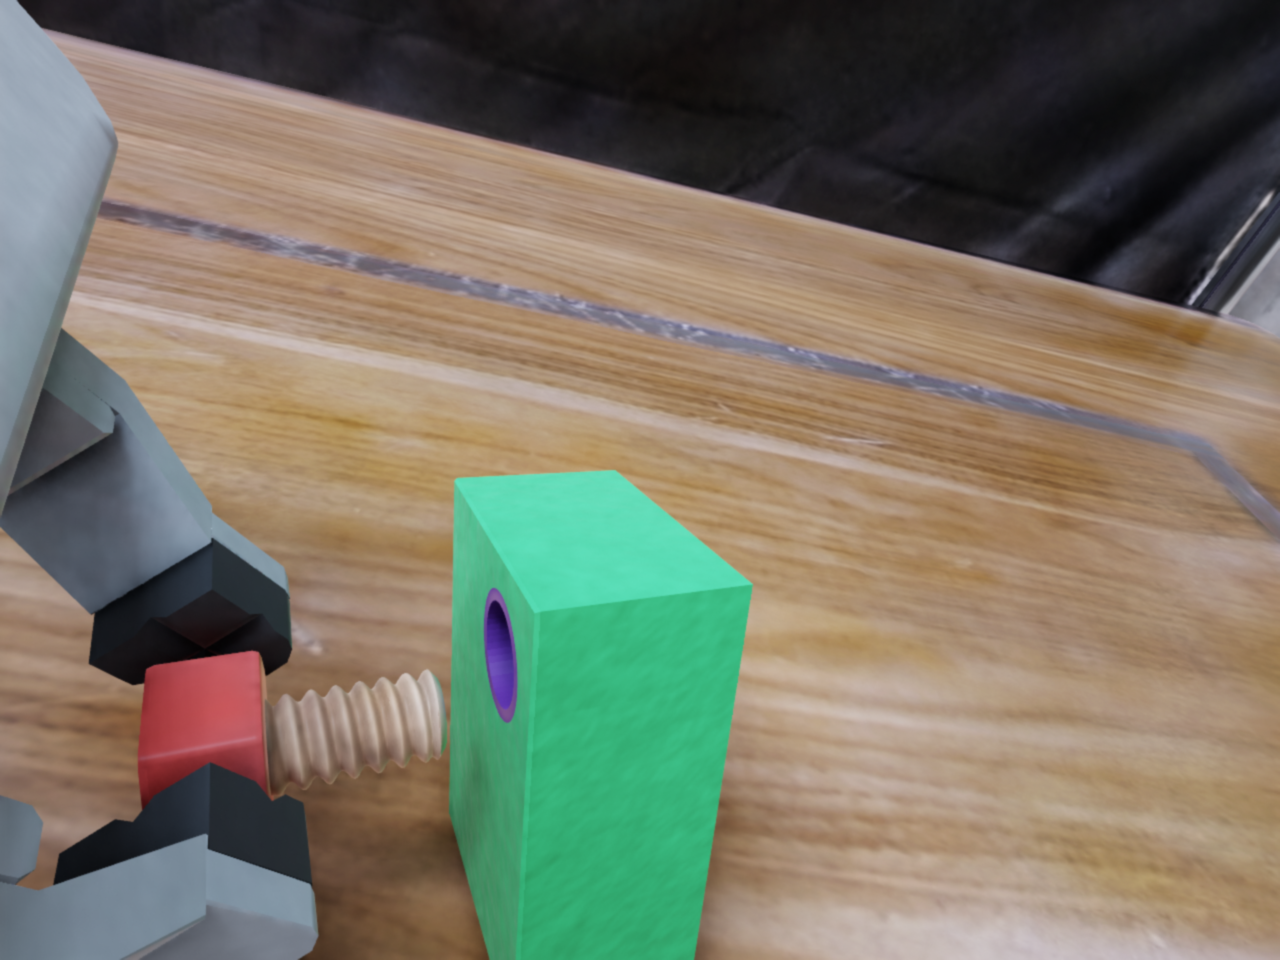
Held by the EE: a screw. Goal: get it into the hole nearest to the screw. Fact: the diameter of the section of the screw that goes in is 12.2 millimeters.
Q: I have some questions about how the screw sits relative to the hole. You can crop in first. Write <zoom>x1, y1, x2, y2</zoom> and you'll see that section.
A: <zoom>110, 440, 620, 950</zoom>
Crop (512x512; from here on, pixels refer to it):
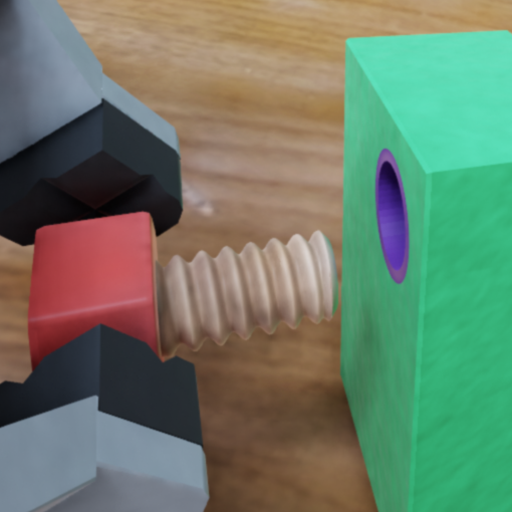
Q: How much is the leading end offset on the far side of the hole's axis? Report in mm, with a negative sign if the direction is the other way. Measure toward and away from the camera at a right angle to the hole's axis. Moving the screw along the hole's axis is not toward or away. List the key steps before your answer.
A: Leading end at (330, 273), hole at (390, 215)
Gap along the axis ≈ 7.4 mm
Pushed straight in, it lands at (383, 264)
Its miss has a component of 12.4 px further from the camera
Scale that way ≈ 1.61 px/mm
Offset = 12.4 / 1.61 = 7.7 mm
=> 7.7
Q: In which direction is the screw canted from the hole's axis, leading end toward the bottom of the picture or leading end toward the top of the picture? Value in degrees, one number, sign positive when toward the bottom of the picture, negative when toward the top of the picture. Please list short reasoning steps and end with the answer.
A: Leading end at (330, 273)
30 mm back along its center line: (79, 323)
If it were straight, that would be at (80, 317)
The difference has a component of 5.3 px toward the bottom of the picture
At about 8.6 px/mm, that's 5.3 / 8.6 = 0.6 mm
Its rear end leans asin(0.6 / 30) = 1° that way, so its leading end points toward the top of the picture
=> -1
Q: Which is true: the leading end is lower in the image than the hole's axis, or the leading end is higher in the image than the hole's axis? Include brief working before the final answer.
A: Leading end at (330, 273), hole at (390, 215)
Gap along the axis ≈ 7.4 mm
Pushed straight in, it lands at (383, 264)
Its miss has a component of 47.5 px toward the bottom of the picture
Scale that way ≈ 7.39 px/mm
Offset = 47.5 / 7.39 = 6.4 mm
=> Lower
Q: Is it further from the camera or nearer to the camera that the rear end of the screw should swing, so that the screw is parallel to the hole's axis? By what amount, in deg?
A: Further, 1°
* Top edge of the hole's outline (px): (384, 161)
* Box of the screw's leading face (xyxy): [322, 229, 340, 319]
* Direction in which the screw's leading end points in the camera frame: [0.90, -0.07, 0.44]
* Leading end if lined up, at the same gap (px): (335, 223)
